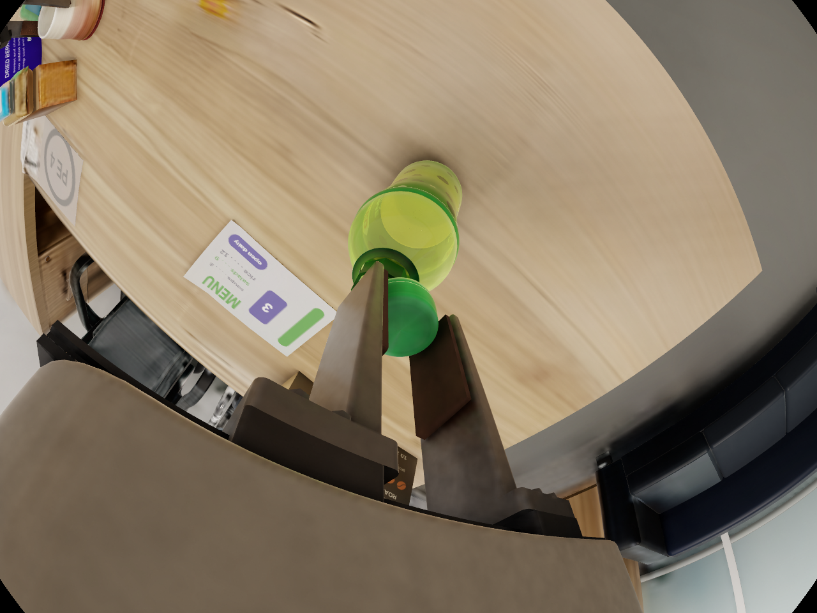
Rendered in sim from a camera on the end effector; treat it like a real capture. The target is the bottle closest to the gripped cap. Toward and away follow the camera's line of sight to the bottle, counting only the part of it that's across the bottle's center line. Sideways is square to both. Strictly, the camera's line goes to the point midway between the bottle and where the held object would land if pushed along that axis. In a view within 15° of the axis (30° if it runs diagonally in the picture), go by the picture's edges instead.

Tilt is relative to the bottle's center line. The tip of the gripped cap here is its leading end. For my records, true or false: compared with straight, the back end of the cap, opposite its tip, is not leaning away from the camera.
True

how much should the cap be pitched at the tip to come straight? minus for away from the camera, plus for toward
+5.2°

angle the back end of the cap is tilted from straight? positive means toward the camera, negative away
+5.2°

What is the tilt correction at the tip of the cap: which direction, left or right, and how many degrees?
Right, 12.0°

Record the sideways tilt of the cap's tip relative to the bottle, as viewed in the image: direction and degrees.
Left, 12.0°

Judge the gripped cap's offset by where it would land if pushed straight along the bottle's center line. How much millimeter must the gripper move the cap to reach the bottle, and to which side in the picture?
10.6 mm to the left
